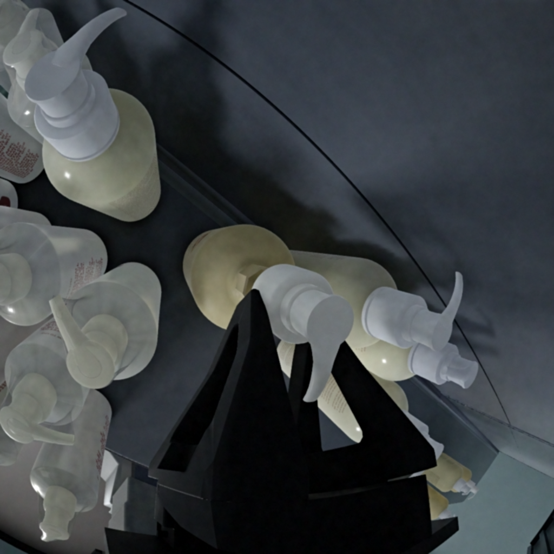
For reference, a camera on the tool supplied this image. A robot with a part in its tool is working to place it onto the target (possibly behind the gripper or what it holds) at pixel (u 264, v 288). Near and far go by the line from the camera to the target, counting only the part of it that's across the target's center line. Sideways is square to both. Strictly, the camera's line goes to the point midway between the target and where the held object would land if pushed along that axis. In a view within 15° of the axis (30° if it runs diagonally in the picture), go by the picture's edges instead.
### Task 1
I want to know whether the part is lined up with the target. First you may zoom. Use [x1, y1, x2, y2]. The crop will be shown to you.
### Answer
[180, 210, 360, 390]
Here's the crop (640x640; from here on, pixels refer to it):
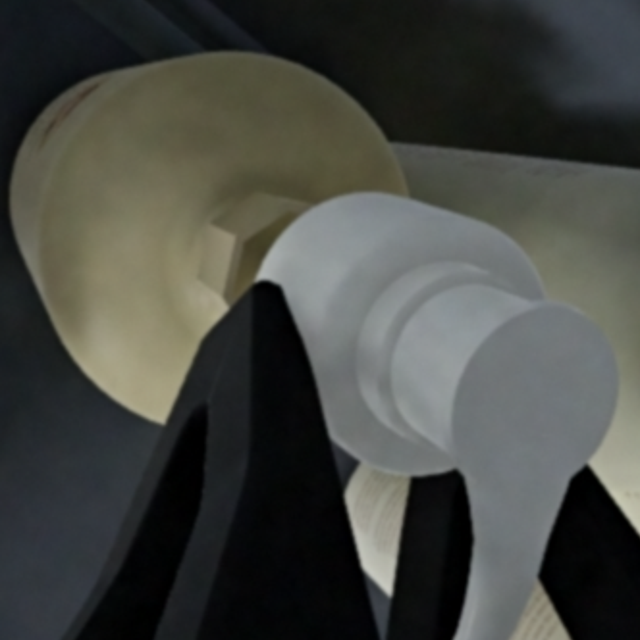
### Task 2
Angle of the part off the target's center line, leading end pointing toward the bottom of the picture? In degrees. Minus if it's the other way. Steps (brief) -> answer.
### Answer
Leading end at (364,310)
30 mm back along its center line: (485,375)
If it were straight, that would be at (487,371)
The difference has a component of 4.6 px toward the bottom of the picture
At about 10.36 px/mm, that's 4.6 / 10.36 = 0.4 mm
Its tail end leans asin(0.4 / 30) = 1° that way, so its leading end points toward the top of the picture
Answer: -1
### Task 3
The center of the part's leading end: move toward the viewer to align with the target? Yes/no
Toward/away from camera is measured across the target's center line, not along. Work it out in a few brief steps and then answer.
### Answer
Leading end at (364,310), target at (299,279)
Gap along the axis ≈ 28.2 mm
Pushed straight on, it lands at (289,273)
Its miss has a component of 11.2 px toward the viewer
Scale that way ≈ 6.21 px/mm
Offset = 11.2 / 6.21 = 1.8 mm
Answer: no
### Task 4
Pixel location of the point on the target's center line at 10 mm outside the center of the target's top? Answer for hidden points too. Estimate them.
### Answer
(322,291)
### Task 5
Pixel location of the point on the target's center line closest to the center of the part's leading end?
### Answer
(375,318)
